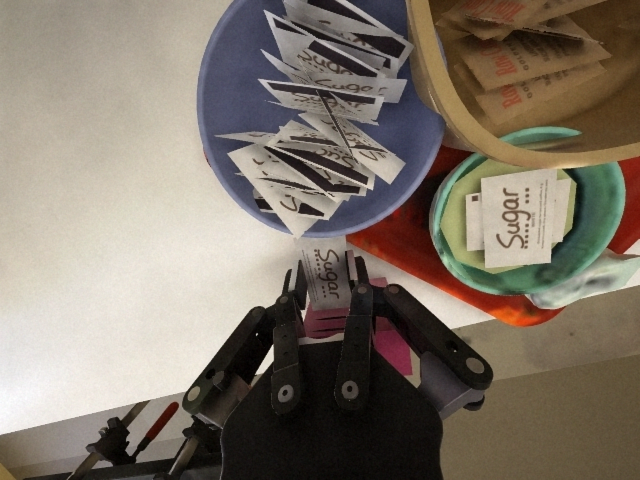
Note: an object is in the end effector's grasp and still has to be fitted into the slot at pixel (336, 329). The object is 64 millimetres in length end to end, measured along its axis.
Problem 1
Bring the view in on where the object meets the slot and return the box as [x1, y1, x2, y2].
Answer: [260, 230, 410, 380]
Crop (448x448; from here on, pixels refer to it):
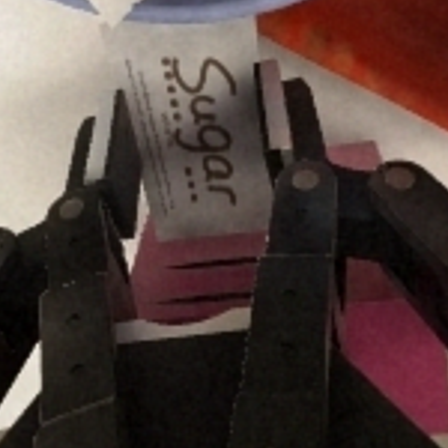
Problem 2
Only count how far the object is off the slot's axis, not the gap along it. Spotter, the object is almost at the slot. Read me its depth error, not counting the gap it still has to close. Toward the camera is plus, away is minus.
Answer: -22.8 mm
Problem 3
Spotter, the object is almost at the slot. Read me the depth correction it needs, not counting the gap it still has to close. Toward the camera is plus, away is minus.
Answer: +22.8 mm
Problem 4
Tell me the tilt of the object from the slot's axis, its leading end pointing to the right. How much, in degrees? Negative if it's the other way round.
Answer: -1
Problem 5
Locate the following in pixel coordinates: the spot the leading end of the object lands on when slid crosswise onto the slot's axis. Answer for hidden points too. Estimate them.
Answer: (227, 285)
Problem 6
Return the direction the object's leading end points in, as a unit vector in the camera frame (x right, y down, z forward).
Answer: [0.18, 0.98, 0.11]
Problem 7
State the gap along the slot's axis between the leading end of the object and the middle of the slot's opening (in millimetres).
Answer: 3.0
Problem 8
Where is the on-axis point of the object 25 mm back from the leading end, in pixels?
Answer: (199, 149)
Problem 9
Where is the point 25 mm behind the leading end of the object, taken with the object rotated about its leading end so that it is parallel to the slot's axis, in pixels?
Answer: (198, 153)
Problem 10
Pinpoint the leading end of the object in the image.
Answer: (215, 235)
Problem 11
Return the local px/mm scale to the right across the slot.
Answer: 4.1
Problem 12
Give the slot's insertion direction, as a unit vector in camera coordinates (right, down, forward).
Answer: [0.19, 0.95, 0.23]
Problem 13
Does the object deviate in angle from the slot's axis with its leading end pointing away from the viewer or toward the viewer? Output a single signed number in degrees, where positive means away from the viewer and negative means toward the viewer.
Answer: -7
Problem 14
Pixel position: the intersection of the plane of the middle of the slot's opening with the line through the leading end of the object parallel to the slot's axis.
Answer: (217, 244)
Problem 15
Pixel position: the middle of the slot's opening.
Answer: (229, 296)
